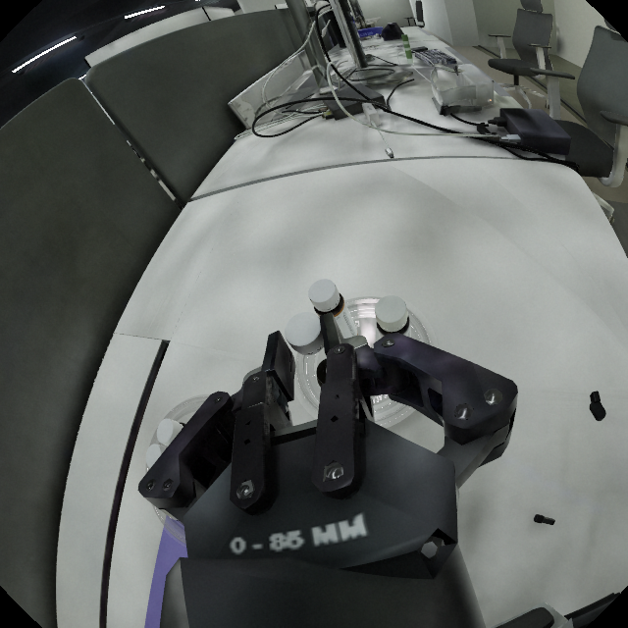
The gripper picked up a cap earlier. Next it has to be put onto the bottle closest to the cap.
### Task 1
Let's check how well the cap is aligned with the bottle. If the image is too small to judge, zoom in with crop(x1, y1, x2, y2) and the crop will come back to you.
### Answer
crop(260, 310, 360, 410)
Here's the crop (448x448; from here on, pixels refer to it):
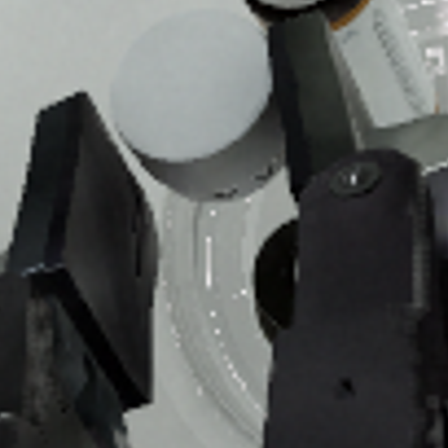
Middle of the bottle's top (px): (311, 270)
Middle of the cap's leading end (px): (223, 130)
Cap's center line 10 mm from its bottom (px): (198, 94)
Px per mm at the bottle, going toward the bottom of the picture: 6.4
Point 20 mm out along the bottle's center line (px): (269, 219)
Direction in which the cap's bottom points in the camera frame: [0.29, 0.51, 0.81]
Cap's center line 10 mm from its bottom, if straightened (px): (196, 95)
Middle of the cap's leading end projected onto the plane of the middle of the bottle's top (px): (289, 214)
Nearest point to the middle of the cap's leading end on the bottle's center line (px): (247, 193)
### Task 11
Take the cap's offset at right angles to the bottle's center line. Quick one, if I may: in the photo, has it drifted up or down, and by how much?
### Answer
Up, 9.4 mm
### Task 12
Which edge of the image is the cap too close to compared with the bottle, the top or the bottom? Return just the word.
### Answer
top
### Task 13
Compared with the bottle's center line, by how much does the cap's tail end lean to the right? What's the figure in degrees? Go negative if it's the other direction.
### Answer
2
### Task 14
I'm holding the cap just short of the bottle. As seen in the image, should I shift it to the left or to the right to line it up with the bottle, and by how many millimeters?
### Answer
To the right, 3.2 mm
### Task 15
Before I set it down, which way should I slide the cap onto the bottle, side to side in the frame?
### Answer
Right
